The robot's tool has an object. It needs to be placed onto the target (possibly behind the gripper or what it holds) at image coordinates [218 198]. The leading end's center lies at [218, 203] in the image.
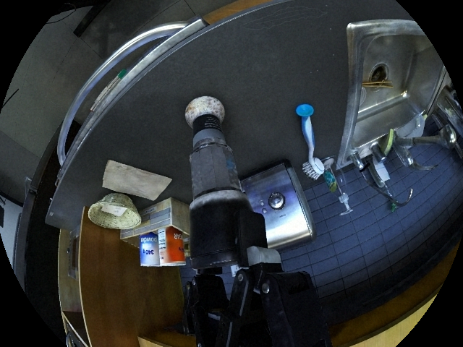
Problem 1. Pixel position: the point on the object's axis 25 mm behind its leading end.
[224, 231]
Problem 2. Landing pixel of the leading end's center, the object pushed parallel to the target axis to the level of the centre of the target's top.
[216, 191]
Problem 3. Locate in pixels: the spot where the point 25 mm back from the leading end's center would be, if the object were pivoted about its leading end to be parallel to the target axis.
[223, 231]
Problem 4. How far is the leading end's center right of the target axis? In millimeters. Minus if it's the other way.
-0.2
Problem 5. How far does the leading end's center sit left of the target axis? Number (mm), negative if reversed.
0.2
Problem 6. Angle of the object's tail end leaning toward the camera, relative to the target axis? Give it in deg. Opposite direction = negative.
0
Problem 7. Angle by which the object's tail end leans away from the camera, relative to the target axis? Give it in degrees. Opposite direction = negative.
0
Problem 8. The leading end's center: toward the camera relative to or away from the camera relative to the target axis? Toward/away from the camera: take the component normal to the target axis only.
Toward
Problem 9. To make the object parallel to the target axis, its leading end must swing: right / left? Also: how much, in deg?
0°
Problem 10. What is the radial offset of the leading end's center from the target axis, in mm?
16.8 mm
